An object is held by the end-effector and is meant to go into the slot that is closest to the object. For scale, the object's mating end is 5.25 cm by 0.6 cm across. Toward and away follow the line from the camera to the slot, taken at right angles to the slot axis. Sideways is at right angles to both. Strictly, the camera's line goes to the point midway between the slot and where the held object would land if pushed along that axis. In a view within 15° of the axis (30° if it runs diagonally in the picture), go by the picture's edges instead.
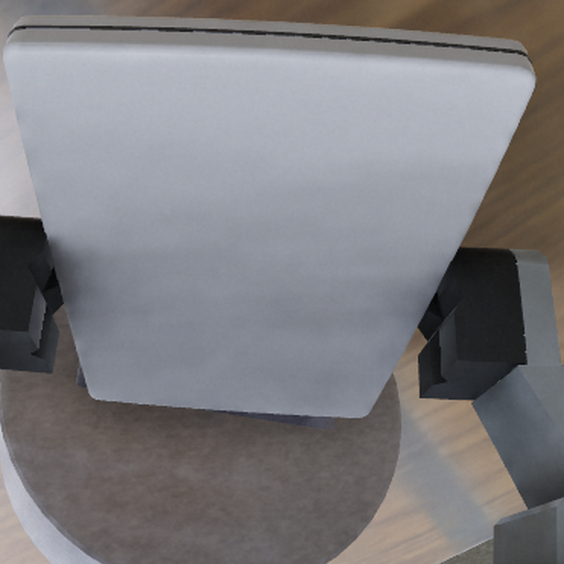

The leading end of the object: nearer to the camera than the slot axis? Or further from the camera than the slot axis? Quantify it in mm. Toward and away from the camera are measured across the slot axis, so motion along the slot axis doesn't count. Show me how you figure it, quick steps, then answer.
Leading end at (227, 399), slot at (210, 387)
Gap along the axis ≈ 22.0 mm
Pushed straight in, it lands at (201, 440)
Its miss has a component of 50.9 px nearer to the camera
Scale that way ≈ 4.17 px/mm
Offset = 50.9 / 4.17 = 12.2 mm
Final answer: Nearer, 12.2 mm
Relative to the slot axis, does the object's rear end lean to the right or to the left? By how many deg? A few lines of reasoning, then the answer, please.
Leading end at (227, 399)
50 mm back along its center line: (253, 235)
If it were straight, that would be at (319, 244)
The difference has a component of 62.2 px to the left
At about 7.63 px/mm, that's 62.2 / 7.63 = 8.2 mm
Its rear end leans asin(8.2 / 50) = 9° that way, so its leading end points to the right
Final answer: Left, 9°
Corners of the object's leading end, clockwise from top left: (94, 372), (360, 394), (361, 422), (89, 400)
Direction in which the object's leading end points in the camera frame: [-0.03, 0.64, 0.77]
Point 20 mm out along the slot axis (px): (233, 345)
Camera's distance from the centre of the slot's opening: 16.7 cm
